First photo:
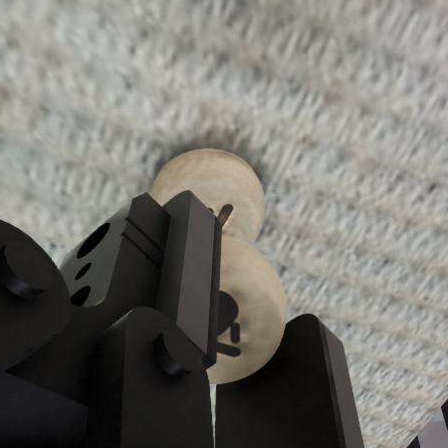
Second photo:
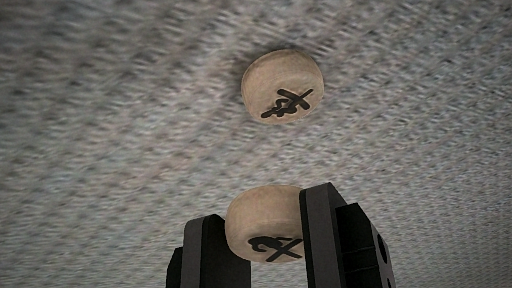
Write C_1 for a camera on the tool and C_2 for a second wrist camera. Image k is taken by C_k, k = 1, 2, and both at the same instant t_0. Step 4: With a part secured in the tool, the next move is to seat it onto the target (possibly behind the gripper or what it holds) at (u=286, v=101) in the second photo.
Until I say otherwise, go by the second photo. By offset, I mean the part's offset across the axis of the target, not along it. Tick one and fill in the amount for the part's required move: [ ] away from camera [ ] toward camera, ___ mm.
Away from camera, 6.0 mm
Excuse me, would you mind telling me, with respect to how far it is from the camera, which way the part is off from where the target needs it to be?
Too near the camera
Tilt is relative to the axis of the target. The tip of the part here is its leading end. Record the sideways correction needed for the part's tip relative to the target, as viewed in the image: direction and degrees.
Left, 11°
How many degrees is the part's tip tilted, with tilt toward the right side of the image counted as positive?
11°
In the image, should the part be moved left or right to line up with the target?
Right
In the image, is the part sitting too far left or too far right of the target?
Left
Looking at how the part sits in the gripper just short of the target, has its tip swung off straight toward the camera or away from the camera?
Its tip has swung 3° away from the camera.
